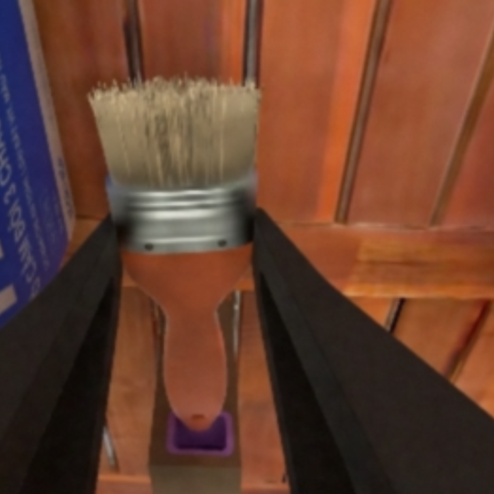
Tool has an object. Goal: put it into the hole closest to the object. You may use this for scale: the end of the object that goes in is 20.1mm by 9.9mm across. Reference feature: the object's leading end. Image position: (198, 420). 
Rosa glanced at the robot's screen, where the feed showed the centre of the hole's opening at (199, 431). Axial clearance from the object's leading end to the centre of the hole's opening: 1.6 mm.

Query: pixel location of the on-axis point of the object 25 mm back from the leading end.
(196, 392)
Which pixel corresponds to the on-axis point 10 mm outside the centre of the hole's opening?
(199, 419)
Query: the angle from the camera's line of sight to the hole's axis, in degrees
21
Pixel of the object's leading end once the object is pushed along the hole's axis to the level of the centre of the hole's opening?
(199, 422)
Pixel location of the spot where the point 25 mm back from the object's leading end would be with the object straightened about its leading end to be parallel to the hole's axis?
(196, 386)
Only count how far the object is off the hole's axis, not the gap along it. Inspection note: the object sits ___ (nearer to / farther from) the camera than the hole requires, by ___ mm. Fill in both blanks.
Farther from, 3.1 mm
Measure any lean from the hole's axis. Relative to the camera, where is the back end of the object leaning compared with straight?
Toward the camera
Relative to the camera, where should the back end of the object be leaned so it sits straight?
Away from the camera
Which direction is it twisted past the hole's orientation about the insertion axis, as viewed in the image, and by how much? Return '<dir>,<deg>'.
counterclockwise,4
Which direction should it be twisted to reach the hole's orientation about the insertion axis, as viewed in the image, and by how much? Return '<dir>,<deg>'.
clockwise,4
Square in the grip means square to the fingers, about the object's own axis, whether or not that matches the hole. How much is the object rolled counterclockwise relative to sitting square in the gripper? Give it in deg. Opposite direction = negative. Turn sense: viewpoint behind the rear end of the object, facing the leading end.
0
